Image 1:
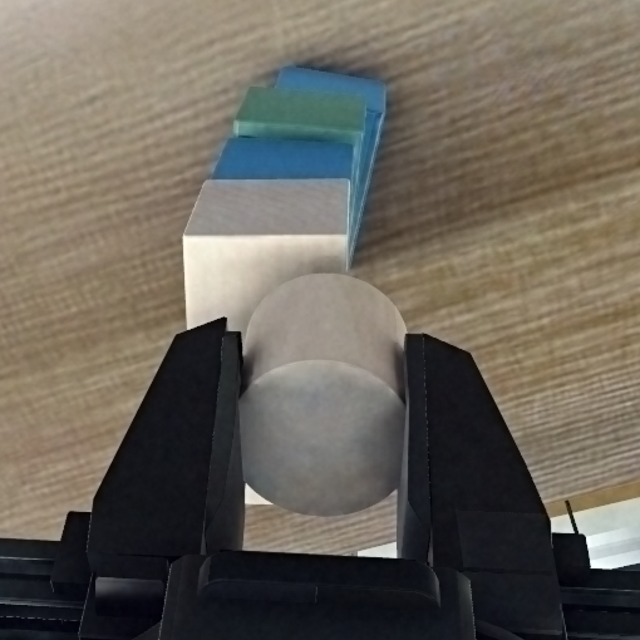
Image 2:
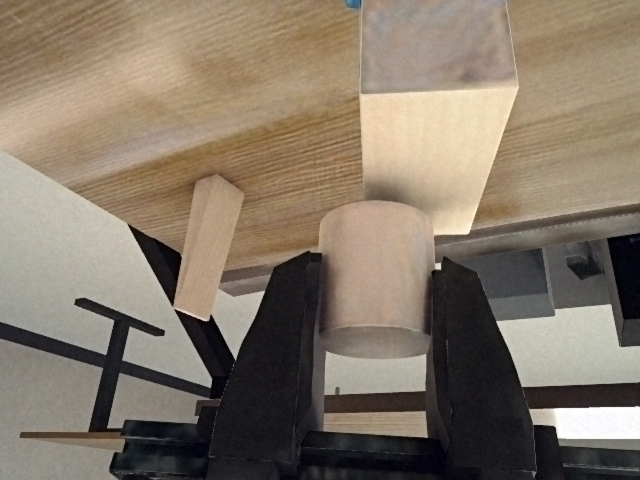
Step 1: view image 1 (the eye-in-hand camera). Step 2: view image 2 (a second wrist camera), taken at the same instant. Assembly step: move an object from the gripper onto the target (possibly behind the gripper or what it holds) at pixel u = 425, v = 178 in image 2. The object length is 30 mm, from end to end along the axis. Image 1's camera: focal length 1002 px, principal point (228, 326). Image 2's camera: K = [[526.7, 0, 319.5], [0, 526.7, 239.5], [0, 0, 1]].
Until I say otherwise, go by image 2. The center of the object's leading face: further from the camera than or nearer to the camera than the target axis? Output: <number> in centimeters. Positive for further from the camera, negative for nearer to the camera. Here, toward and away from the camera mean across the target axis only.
1.16

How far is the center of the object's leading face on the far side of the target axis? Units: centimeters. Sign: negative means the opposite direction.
1.16

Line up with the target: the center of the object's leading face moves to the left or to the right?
Right

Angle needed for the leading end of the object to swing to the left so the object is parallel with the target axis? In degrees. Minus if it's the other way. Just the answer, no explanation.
-0.3
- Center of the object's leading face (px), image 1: (326, 345)
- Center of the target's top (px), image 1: (264, 380)
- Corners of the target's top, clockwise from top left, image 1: (180, 232), (349, 236), (338, 510), (193, 503)
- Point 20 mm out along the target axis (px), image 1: (255, 441)
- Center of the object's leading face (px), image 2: (375, 228)
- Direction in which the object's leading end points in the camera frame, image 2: [0.05, -0.90, 0.44]
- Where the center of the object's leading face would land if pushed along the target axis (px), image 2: (376, 204)
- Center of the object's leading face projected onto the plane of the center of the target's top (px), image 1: (327, 326)

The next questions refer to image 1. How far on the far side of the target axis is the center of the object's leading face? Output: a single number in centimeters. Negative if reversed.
-1.30

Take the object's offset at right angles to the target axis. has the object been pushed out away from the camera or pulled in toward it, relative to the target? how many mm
pulled in toward the camera, 13.0 mm
